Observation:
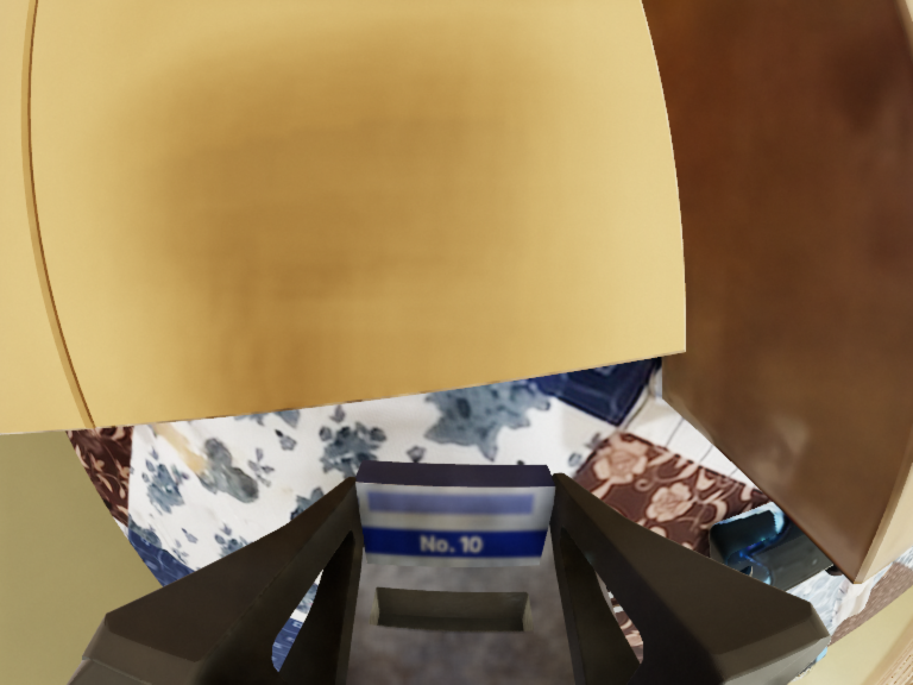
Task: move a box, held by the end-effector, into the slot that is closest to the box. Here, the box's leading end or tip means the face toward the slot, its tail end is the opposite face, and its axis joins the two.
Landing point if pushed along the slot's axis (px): [450, 618]
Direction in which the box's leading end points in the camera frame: [-0.03, 0.98, 0.21]
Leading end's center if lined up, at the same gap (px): [455, 545]
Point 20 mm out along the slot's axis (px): [453, 574]
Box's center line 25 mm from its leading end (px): [455, 482]

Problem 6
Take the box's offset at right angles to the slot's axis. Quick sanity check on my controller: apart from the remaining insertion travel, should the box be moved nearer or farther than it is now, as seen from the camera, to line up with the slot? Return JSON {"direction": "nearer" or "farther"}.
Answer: {"direction": "farther"}

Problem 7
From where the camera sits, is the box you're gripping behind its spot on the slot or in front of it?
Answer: In front
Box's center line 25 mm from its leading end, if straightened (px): [456, 487]
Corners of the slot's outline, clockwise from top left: [375, 586], [528, 591], [534, 630], [368, 625]

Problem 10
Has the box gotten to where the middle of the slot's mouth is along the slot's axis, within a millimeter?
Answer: No

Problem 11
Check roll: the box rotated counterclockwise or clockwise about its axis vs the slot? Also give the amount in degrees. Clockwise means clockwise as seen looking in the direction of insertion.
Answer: Counterclockwise, 2°

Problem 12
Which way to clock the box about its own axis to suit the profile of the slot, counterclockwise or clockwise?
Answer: Clockwise
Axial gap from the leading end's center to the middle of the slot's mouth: 33 mm
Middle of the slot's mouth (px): [451, 610]
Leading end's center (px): [453, 554]

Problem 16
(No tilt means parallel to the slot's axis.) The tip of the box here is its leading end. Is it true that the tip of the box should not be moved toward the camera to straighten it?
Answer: Yes

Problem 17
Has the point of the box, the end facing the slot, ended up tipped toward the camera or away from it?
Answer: Toward the camera
